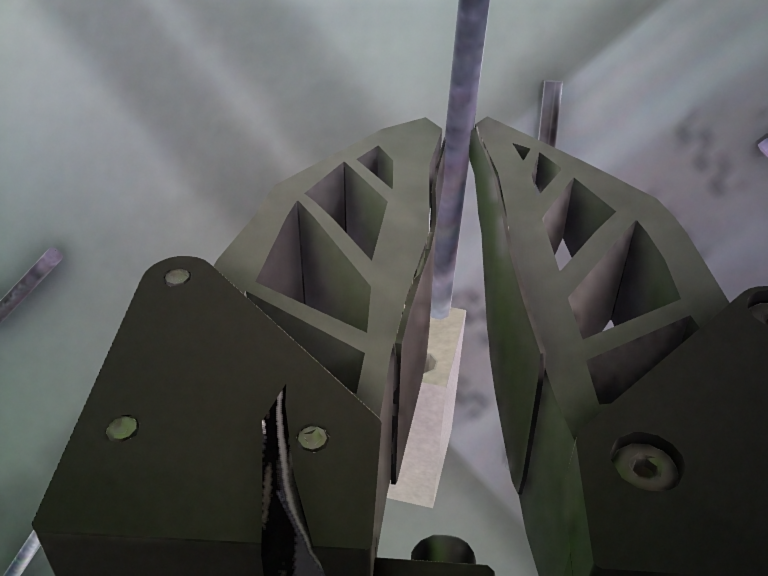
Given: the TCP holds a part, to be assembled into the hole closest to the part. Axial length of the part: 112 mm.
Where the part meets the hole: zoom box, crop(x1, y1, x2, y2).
crop(250, 130, 560, 440)
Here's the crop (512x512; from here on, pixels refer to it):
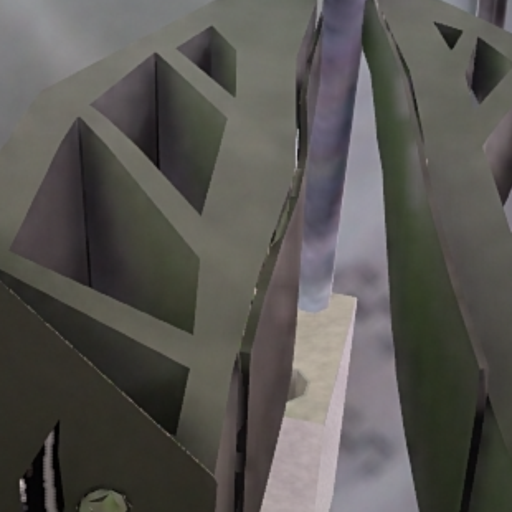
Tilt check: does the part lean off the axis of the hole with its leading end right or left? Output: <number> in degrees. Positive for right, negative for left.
-0.8
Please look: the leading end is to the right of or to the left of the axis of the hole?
Right
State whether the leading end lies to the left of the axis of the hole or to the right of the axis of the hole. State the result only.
Right
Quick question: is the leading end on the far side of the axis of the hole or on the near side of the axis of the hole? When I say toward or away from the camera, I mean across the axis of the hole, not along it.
Near side
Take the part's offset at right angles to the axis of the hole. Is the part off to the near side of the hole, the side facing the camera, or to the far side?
near
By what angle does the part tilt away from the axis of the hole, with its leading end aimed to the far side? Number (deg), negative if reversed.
4.0
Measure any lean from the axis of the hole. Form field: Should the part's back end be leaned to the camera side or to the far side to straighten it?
The back end should be leaned 4.0° to the far side.
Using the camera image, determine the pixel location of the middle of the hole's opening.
(284, 383)
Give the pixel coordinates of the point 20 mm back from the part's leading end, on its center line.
(325, 176)
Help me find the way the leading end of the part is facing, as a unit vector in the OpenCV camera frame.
[-0.03, 0.71, 0.70]
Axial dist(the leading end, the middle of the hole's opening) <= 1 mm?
No
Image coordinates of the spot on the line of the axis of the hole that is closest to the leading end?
(292, 282)
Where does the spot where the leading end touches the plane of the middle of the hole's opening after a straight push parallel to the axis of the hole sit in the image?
(302, 400)
